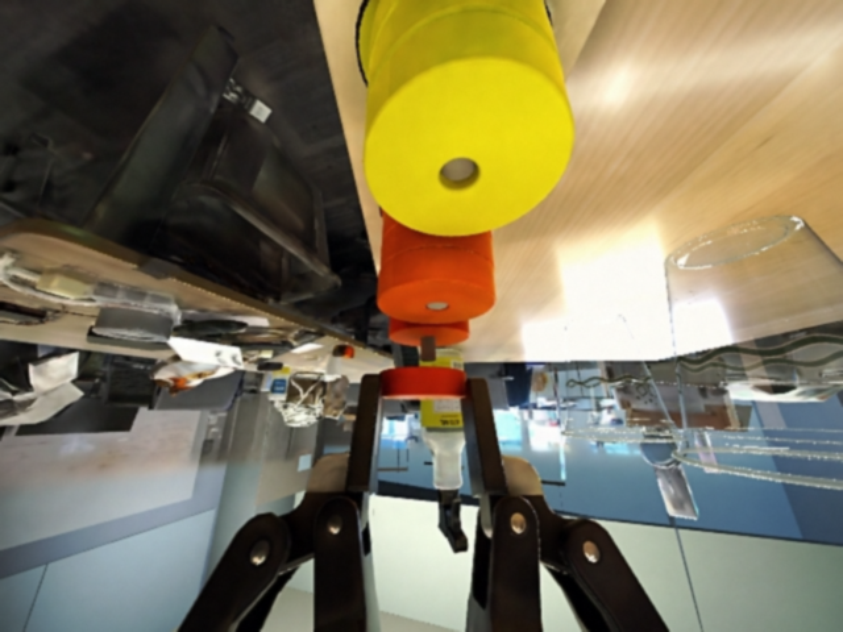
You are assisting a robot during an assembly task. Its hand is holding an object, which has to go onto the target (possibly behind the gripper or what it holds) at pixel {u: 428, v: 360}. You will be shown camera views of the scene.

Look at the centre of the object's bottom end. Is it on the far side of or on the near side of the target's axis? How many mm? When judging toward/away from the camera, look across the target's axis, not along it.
Can't tell exactly from this view: probably between 15.0 mm to the near side and 0.0 mm. I'd look again from closer, or from another side.
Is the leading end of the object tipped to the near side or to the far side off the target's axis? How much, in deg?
far side, 1°
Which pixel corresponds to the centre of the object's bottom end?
(422,372)
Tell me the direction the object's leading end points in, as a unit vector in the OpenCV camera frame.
[0.00, -0.94, 0.33]
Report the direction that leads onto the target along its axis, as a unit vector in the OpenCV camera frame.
[-0.01, -0.95, 0.32]
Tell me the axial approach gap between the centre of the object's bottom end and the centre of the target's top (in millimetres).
5.7 mm
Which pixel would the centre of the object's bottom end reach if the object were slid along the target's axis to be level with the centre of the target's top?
(422,359)
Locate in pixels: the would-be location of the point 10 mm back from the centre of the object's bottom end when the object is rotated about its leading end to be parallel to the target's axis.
(422,397)
